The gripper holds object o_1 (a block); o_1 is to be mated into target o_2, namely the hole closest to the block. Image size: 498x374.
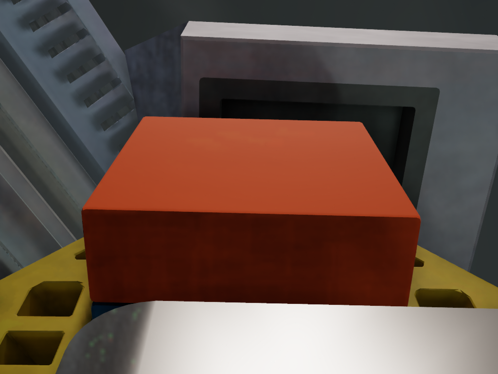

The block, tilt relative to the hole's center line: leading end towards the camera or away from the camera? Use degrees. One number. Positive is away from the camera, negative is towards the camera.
4

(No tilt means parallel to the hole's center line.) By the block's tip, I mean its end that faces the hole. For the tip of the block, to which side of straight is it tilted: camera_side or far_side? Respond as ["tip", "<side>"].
["tip", "far_side"]

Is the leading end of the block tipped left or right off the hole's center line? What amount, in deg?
0°

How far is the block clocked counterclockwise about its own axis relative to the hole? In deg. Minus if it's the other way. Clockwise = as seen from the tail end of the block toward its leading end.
1

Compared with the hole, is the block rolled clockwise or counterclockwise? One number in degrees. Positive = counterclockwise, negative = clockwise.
1

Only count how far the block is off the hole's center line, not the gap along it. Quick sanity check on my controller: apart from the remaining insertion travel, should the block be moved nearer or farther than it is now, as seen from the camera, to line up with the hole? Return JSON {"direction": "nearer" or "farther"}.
{"direction": "farther"}

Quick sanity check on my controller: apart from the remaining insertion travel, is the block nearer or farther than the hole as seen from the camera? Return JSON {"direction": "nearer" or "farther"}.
{"direction": "nearer"}

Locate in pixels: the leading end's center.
[250, 217]

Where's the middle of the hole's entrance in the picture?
[309, 190]

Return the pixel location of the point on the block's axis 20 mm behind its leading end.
[249, 253]

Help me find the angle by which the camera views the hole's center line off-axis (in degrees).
27

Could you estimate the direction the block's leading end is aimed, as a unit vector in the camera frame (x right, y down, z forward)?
[0.01, -0.39, 0.92]

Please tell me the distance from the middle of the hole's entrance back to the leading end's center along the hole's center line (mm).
23

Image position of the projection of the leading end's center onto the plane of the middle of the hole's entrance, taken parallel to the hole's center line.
[250, 180]

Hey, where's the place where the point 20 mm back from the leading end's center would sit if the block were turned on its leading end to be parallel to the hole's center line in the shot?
[249, 258]
